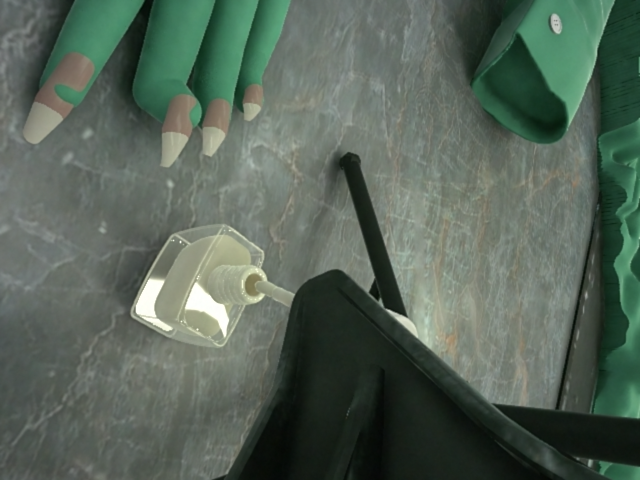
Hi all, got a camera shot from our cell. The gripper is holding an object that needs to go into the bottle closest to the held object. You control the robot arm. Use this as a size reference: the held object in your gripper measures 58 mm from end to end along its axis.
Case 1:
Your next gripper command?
Swing the object's tail end 15° up in the image and 9° farther from the camera, pivoting on its leading end. Then slide it straight in.
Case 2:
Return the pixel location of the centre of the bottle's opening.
(254,285)
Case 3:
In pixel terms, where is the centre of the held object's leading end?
(258,284)
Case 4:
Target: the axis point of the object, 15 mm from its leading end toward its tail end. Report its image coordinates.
(286,298)
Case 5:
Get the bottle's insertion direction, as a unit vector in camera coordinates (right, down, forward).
[-0.72, 0.06, 0.69]
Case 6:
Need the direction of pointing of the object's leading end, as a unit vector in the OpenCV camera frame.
[-0.59, -0.20, 0.78]
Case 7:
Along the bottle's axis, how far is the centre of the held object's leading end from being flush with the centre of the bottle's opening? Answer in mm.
2.3 mm
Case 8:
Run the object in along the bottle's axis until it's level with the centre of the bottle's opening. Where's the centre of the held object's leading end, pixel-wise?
(253,284)
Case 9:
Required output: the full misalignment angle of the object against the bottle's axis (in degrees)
17°
